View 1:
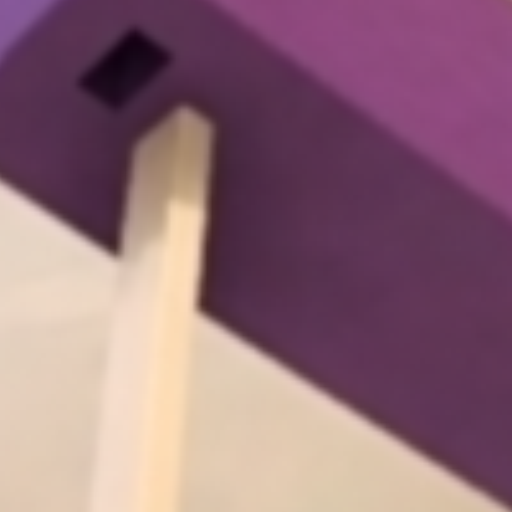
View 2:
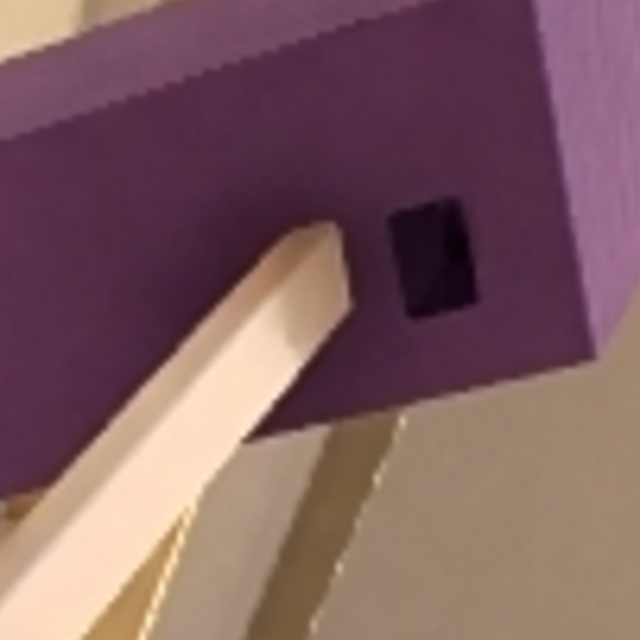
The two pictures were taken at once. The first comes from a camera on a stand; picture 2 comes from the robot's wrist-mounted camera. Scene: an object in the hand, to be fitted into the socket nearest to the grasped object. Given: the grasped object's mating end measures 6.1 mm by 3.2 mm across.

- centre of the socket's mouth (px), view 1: (125, 69)
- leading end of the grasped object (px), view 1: (173, 137)
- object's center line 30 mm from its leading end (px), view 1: (146, 414)
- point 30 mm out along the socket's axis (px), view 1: (94, 340)
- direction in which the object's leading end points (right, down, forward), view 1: [-0.16, -0.66, 0.74]
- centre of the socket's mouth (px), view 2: (433, 259)
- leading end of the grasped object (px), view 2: (317, 271)
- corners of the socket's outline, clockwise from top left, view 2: (385, 214), (460, 193), (481, 304), (407, 322)
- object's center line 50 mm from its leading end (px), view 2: (81, 562)
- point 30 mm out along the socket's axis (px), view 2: (312, 428)
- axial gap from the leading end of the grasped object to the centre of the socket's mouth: 0.0014 m
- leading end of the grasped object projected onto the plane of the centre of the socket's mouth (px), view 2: (323, 264)
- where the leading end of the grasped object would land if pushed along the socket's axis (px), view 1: (174, 126)
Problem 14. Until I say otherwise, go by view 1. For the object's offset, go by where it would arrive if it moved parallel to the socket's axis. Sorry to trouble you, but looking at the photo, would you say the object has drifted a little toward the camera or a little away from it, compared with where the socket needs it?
away
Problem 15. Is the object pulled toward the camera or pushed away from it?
pushed
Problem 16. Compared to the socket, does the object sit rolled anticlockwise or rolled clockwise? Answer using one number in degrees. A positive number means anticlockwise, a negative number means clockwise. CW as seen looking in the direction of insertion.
-1
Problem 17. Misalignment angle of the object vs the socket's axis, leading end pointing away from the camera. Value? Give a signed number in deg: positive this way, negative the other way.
0
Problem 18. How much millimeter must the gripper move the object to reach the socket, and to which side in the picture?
4.3 mm to the left
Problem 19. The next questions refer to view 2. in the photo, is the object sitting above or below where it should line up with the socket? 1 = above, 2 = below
2
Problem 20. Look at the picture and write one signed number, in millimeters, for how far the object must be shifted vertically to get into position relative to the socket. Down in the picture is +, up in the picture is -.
-1.8 mm
